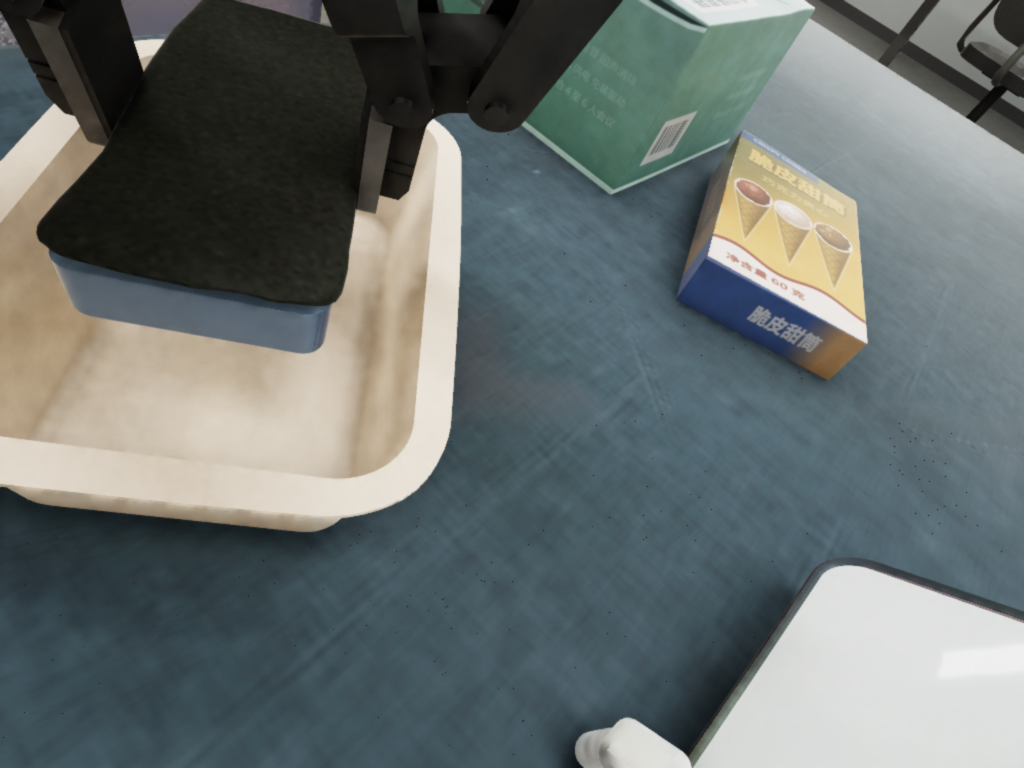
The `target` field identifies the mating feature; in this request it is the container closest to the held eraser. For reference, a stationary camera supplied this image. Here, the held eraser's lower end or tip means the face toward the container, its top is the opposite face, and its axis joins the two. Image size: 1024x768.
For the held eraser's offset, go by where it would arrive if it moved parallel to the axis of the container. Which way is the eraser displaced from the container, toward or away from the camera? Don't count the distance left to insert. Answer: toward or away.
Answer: away

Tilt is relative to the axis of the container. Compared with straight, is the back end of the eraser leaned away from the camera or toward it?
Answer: Toward the camera

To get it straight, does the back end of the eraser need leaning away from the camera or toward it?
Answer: Away from the camera

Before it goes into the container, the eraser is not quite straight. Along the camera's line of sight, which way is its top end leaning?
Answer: Toward the camera
